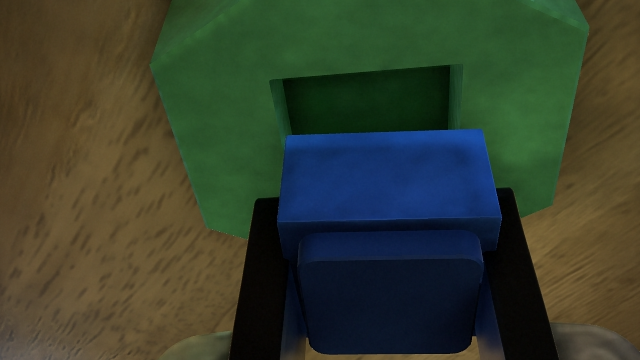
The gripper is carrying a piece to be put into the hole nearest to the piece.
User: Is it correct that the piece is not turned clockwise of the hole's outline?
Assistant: No
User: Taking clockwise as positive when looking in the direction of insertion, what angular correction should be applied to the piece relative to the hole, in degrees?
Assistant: -2°
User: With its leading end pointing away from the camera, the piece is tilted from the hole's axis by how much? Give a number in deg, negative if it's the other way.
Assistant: -1
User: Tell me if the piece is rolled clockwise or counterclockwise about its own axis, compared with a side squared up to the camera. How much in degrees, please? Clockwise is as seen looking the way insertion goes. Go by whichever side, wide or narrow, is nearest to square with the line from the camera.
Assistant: 1° clockwise
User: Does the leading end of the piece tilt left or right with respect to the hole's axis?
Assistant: Right
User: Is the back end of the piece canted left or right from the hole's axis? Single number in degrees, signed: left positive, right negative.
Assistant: 2
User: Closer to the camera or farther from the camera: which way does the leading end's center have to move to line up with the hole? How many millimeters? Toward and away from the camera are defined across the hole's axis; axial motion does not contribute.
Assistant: 3.8 mm closer
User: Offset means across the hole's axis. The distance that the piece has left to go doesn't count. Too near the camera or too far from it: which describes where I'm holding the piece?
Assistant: Too far from it.
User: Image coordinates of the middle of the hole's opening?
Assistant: (370, 143)
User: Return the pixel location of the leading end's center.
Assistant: (383, 197)
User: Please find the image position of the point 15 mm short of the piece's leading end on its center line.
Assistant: (386, 264)
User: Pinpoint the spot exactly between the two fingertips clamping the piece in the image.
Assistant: (384, 226)
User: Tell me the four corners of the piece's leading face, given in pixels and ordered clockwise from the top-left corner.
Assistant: (285, 134), (483, 127), (466, 251), (303, 254)
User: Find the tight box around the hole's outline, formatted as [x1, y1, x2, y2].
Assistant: [268, 63, 463, 209]
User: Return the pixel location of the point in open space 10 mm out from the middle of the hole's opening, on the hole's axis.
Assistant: (372, 181)
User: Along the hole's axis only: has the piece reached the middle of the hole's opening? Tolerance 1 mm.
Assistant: No
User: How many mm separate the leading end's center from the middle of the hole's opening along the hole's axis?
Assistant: 10.7 mm
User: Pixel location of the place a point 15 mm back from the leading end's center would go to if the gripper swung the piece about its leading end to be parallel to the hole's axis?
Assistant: (389, 263)
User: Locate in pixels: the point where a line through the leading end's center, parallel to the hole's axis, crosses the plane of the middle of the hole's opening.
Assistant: (380, 157)
